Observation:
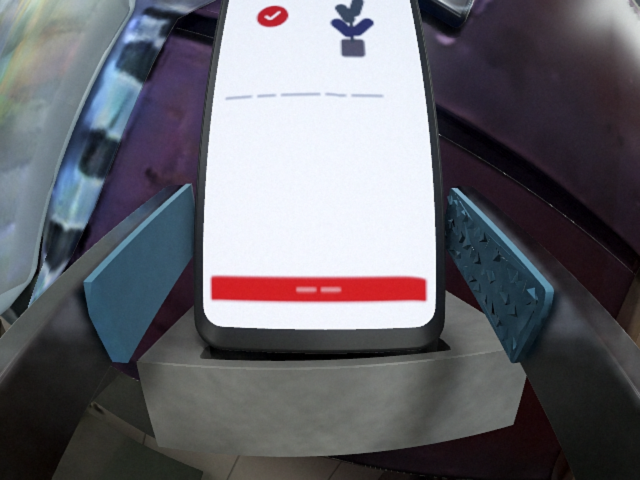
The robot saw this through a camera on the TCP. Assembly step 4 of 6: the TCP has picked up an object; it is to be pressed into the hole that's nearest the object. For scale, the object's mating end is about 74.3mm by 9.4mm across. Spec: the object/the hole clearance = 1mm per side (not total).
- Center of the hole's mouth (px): [327, 351]
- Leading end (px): [318, 350]
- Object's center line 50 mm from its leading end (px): [318, 181]
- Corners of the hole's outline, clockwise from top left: [207, 343], [438, 336], [452, 349], [198, 358]
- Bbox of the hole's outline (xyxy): [198, 336, 452, 358]
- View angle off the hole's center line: 64°
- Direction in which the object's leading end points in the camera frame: [0.00, 1.00, -0.06]
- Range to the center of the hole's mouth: 10.1 cm
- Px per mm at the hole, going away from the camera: 1.4

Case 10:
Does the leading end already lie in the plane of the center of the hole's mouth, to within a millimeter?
Yes
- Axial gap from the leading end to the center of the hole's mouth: 1 mm
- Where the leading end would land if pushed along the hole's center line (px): [319, 353]

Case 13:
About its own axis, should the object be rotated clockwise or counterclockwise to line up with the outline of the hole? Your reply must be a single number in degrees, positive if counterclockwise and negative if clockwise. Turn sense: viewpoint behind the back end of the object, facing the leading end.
4

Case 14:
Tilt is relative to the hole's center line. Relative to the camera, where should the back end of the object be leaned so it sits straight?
Toward the camera

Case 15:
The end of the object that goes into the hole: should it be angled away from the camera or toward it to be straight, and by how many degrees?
Away from the camera, 10°

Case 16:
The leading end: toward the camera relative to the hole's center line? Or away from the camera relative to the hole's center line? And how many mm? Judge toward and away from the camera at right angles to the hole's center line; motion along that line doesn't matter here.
Toward, 2 mm

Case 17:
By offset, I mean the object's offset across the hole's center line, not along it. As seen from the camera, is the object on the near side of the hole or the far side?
near
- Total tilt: 10°
